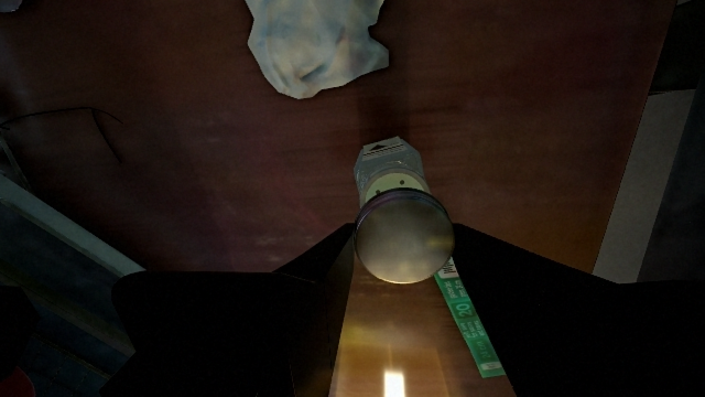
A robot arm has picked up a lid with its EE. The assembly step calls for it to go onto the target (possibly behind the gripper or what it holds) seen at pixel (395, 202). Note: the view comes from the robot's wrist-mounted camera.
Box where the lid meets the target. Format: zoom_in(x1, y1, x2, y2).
zoom_in(330, 110, 530, 310)
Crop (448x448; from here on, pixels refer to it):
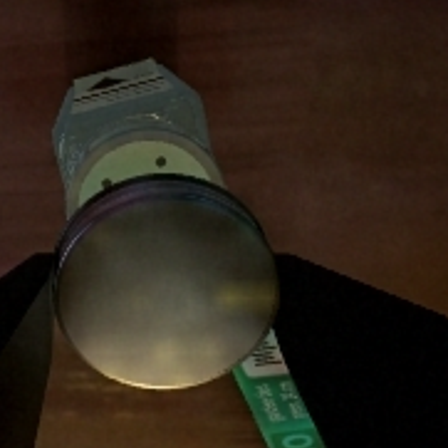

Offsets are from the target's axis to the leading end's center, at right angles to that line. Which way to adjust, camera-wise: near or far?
Near.

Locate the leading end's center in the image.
(158, 273)

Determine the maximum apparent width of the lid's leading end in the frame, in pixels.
218 px

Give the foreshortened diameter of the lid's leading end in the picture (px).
189 px

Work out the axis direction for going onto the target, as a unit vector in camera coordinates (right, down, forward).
[0.08, -0.35, 0.93]

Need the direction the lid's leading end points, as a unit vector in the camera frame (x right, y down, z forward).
[0.08, -0.35, 0.93]

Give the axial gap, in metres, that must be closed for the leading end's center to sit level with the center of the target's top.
0.0207 m

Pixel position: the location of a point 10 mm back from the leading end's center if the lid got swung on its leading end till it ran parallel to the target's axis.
(164, 299)

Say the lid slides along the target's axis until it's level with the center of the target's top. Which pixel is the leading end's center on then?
(148, 233)
